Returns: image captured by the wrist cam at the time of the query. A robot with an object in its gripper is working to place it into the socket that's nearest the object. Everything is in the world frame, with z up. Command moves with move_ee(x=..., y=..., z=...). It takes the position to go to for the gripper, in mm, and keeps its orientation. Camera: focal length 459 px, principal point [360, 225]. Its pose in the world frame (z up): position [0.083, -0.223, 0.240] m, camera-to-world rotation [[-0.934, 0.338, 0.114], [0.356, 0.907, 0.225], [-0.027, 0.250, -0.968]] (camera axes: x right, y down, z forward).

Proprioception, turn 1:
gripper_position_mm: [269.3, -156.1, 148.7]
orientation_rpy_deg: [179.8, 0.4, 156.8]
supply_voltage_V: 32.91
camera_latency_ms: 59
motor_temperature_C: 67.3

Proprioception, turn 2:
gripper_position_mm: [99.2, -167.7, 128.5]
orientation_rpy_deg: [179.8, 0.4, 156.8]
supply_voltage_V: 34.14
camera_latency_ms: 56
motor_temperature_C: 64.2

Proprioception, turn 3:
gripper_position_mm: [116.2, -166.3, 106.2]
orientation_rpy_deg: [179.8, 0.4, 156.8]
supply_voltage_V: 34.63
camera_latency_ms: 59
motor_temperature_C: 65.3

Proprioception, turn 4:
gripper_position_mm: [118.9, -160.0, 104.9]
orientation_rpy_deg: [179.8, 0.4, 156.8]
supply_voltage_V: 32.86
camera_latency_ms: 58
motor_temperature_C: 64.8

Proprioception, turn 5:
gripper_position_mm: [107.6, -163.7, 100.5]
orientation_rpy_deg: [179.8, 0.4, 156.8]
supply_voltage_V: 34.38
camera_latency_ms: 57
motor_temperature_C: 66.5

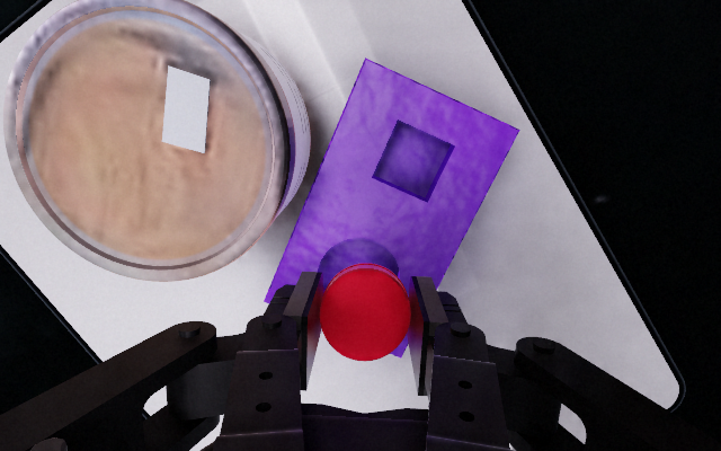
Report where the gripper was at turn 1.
[269.3, -156.1, 148.7]

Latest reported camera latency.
57 ms
